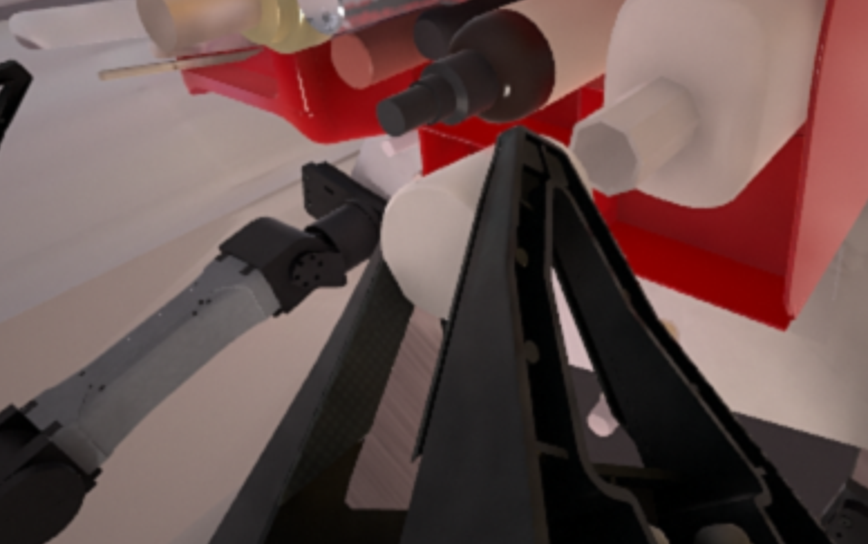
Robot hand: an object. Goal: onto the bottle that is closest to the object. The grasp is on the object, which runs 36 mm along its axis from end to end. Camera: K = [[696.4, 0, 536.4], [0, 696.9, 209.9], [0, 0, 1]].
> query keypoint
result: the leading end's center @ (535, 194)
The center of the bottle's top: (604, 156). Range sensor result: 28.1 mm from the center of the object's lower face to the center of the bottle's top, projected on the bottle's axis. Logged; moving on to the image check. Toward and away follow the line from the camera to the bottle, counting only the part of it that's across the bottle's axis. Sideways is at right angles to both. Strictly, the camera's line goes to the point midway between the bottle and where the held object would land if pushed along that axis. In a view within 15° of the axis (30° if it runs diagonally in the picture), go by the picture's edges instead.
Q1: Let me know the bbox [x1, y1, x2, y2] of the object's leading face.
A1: [482, 133, 592, 252]
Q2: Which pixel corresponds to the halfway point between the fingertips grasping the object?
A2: (474, 185)
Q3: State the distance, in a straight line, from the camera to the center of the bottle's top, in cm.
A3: 16.8 cm
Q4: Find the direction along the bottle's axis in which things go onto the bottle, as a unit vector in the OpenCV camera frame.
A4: [0.57, -0.43, 0.70]
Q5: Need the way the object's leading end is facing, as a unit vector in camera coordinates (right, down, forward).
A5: [0.45, -0.30, 0.84]
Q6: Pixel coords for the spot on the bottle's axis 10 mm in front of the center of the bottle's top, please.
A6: (581, 172)
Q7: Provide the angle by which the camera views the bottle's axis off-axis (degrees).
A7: 39°
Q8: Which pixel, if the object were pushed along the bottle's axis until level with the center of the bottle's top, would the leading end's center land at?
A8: (603, 145)
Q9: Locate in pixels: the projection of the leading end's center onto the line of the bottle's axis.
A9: (536, 205)
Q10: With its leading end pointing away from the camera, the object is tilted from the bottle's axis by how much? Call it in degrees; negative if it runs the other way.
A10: 13
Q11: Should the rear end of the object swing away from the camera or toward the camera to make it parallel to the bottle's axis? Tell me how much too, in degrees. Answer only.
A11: away, 13°
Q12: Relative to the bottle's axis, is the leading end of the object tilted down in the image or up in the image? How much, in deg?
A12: down, 2°
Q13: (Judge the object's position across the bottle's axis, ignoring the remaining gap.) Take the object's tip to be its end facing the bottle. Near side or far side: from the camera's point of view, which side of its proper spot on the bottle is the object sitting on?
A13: Near side
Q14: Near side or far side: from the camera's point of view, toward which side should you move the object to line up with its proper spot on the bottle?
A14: Far side
